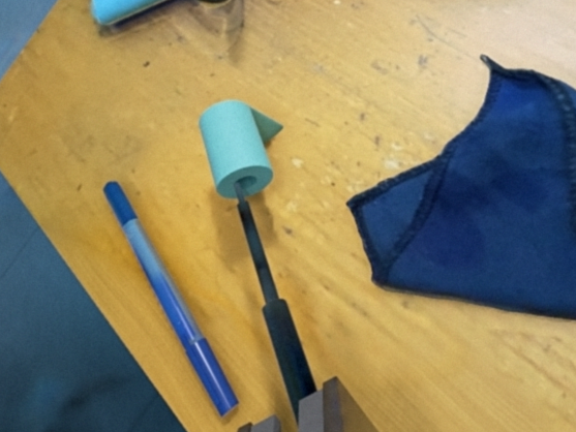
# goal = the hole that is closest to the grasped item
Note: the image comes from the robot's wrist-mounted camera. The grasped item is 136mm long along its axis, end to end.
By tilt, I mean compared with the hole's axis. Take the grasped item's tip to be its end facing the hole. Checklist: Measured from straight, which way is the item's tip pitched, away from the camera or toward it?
The tip is pitched 3.3° away from the camera.
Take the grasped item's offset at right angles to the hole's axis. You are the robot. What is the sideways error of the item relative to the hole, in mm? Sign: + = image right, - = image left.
-3 mm
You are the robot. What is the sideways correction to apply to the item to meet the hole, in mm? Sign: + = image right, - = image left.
+3 mm
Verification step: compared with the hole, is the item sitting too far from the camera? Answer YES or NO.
NO
